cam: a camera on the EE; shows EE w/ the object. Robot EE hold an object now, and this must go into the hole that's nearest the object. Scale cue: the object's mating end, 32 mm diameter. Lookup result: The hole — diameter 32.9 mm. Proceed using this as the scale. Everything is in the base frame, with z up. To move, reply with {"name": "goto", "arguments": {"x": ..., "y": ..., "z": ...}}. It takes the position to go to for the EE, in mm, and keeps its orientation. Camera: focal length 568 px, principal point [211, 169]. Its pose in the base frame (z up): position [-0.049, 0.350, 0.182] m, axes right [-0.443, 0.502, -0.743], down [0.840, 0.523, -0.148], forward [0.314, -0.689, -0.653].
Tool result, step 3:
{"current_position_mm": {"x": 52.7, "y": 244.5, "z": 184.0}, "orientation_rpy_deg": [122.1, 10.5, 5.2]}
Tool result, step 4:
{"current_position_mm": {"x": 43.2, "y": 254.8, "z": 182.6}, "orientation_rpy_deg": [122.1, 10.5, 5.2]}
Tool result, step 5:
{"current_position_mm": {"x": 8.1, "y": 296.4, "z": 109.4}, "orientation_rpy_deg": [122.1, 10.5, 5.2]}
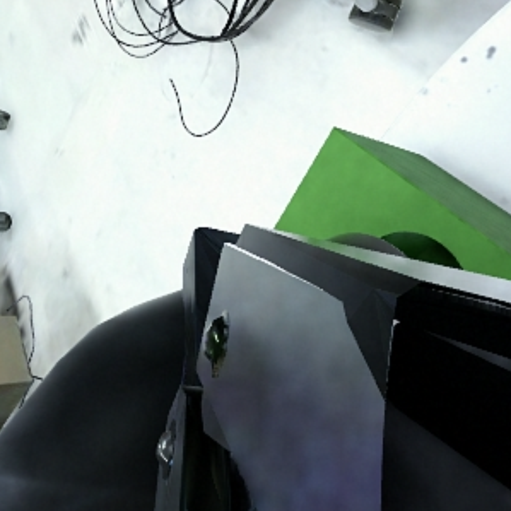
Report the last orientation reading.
[122.1, 10.5, 5.2]
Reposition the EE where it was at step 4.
{"name": "goto", "arguments": {"x": 43.2, "y": 254.8, "z": 182.6}}
